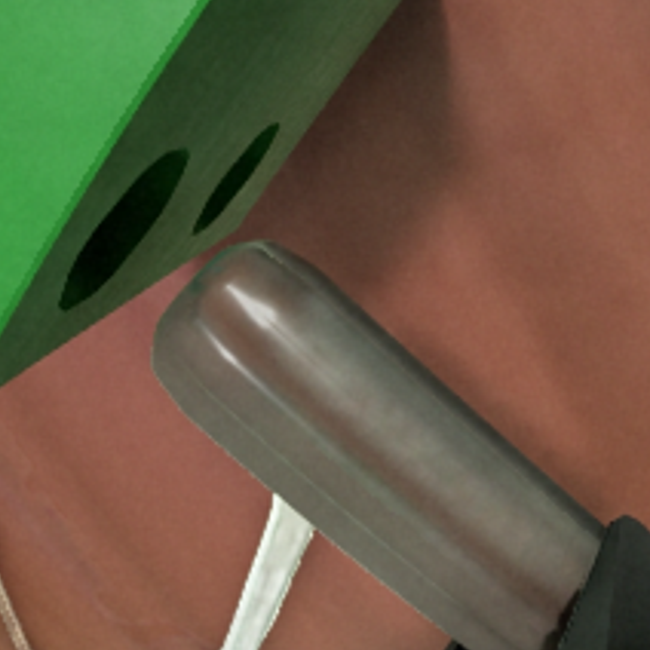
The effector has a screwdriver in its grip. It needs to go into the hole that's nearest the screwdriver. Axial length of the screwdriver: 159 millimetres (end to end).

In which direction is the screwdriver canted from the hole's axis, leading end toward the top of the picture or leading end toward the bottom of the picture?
up
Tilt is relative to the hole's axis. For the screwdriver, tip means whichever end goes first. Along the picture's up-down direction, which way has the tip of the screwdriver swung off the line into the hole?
Upward
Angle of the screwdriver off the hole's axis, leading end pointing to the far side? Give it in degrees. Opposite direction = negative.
1
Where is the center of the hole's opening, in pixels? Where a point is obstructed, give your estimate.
[125, 229]
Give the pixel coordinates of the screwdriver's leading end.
[192, 286]
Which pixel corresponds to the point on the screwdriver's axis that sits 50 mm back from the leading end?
[543, 593]
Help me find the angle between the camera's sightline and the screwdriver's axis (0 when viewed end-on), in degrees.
83 deg
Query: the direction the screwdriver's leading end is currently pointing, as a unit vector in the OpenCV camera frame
[-0.74, -0.67, 0.03]
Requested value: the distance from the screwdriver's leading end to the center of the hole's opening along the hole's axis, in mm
9 mm
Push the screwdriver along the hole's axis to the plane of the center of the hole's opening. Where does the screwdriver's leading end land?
[122, 231]
